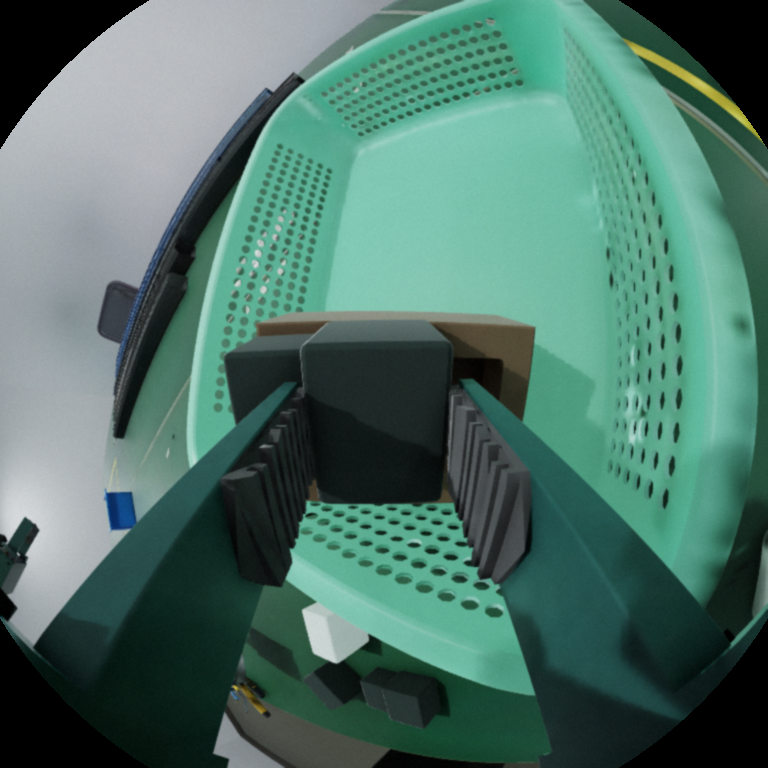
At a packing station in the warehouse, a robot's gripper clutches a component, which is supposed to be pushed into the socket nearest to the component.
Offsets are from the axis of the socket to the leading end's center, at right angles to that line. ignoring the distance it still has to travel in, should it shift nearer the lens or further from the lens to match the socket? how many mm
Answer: further from the lens, 13 mm

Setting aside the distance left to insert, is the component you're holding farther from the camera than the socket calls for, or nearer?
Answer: Nearer

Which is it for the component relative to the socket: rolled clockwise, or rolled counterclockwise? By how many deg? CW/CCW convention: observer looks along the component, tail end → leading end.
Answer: Counterclockwise, 1°

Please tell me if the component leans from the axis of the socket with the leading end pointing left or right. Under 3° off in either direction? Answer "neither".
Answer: neither

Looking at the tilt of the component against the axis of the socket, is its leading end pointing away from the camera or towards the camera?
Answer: Towards

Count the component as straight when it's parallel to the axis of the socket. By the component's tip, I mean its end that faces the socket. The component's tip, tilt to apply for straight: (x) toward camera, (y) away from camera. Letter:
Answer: y

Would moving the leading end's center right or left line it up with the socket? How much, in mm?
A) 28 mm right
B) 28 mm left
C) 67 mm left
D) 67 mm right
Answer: A

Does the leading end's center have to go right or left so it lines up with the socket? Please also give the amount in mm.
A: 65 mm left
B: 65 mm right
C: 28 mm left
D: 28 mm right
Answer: D
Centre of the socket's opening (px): (416, 419)
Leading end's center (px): (340, 384)
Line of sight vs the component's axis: 21°
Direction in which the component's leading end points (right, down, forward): [-0.01, -0.33, 0.94]
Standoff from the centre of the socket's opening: 1 mm
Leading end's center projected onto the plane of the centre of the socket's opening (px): (341, 383)
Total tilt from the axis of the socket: 2°
